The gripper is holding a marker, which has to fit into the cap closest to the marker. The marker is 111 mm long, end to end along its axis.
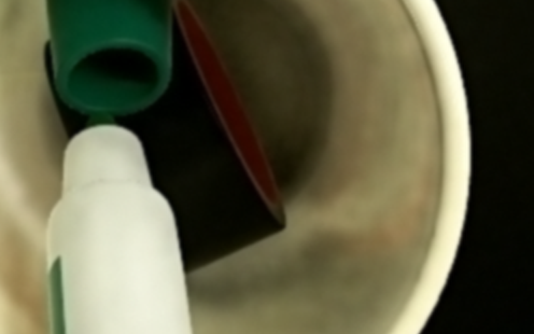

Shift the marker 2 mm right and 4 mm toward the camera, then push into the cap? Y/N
No. Tilt the marker's back end 3° left and 5° away from the camera, pivoting on its leading end. Then make that move, and guide it straight in.
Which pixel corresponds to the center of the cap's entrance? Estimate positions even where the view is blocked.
(113, 80)
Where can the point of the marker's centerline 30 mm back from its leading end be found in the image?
(114, 270)
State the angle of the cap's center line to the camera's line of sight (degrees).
46°
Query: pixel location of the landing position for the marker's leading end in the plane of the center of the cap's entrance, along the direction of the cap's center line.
(100, 99)
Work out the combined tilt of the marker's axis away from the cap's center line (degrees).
6°
